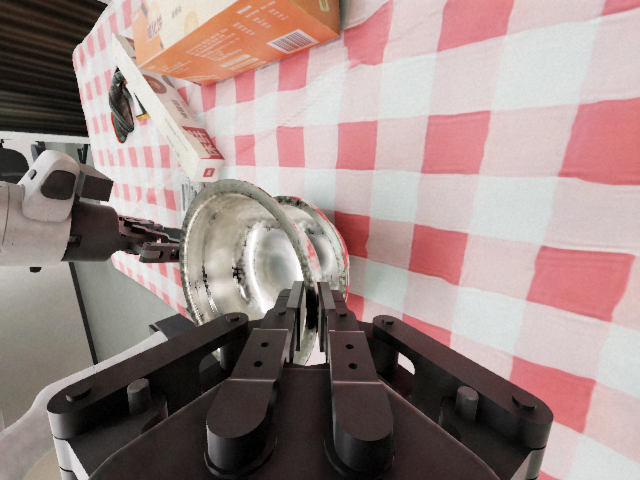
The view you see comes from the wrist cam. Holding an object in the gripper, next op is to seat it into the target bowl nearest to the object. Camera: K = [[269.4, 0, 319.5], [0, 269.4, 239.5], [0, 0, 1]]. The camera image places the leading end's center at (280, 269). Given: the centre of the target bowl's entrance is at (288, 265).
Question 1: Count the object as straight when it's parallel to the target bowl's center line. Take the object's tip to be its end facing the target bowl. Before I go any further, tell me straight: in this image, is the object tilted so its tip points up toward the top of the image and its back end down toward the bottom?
No

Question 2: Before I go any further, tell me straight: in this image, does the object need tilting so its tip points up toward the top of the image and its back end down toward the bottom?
Yes

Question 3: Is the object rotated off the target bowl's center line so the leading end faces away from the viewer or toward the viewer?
away

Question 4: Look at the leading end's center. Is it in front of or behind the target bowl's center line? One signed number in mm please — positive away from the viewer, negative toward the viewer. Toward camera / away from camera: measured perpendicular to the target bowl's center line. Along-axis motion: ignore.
-32.8

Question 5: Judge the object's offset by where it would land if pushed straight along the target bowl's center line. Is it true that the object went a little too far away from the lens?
No
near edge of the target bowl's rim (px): (333, 248)
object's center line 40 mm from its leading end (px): (238, 283)
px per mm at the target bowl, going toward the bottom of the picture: 1.0
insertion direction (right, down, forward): [0.63, -0.19, 0.75]
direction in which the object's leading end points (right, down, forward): [0.58, -0.14, 0.80]
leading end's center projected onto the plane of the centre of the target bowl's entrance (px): (311, 257)
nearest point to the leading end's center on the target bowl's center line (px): (257, 277)
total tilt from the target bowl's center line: 5°
